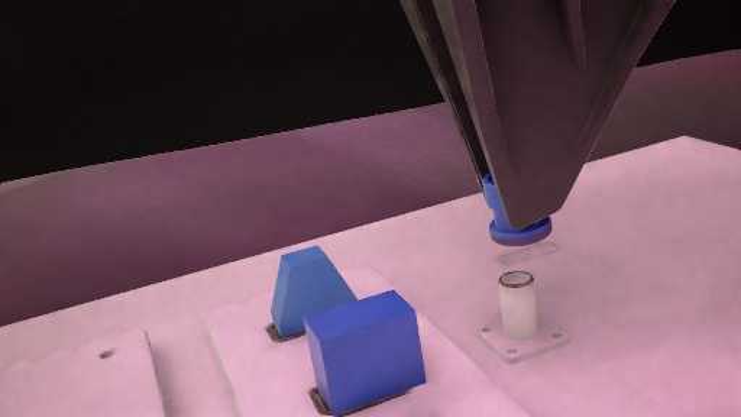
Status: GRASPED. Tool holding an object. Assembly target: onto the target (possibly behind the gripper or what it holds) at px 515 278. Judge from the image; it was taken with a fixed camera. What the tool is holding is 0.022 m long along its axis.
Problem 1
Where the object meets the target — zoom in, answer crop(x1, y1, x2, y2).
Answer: crop(450, 180, 600, 330)
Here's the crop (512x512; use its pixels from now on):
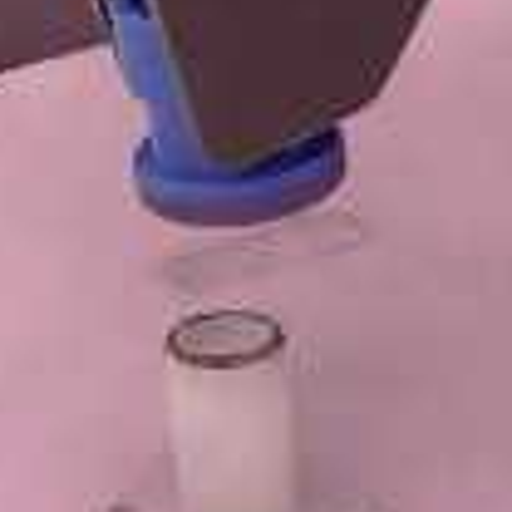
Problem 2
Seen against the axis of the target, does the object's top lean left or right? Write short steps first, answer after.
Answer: Lower end at [243, 185]
10 mm back along its center line: [220, 53]
If it were straight, that would be at [230, 50]
The difference has a component of 10.8 px left
At about 14.97 px/mm, that's 10.8 / 14.97 = 0.7 mm
Its top leans asin(0.7 / 10) = 4° that way, so its lower end points right
Answer: left
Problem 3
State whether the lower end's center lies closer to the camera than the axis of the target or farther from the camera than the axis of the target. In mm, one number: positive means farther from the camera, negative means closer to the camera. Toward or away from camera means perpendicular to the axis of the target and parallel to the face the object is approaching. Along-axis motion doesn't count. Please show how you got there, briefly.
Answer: Lower end at [243, 185], target at [223, 335]
Gap along the axis ≈ 11.1 mm
Pushed straight on, it lands at [255, 329]
Its miss has a component of 3.2 px farther from the camera
Scale that way ≈ 6.26 px/mm
Offset = 3.2 / 6.26 = 0.5 mm
Answer: 0.5
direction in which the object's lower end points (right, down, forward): [0.22, 0.91, 0.34]
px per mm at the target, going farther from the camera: 6.3
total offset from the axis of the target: 2.3 mm
